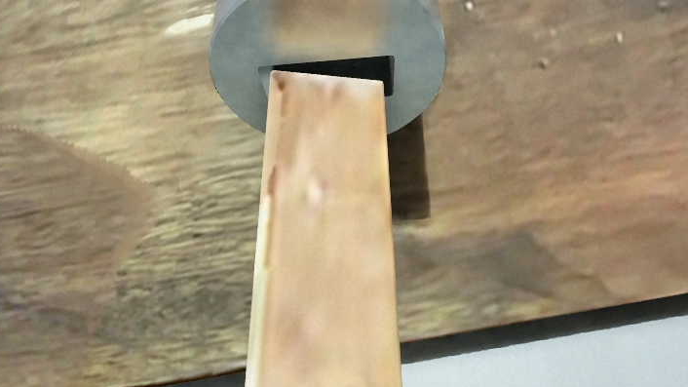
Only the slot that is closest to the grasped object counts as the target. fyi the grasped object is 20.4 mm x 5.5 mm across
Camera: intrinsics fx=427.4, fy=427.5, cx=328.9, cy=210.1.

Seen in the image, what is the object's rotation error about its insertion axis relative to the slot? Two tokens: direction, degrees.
clockwise 14
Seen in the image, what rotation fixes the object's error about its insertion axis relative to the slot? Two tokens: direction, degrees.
anticlockwise 14
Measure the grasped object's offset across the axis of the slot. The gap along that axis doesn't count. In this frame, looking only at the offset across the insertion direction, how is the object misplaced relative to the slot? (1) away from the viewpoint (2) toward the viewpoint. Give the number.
2
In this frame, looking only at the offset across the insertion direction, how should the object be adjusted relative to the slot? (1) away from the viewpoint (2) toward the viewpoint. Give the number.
1
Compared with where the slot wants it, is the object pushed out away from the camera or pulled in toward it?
Pulled in
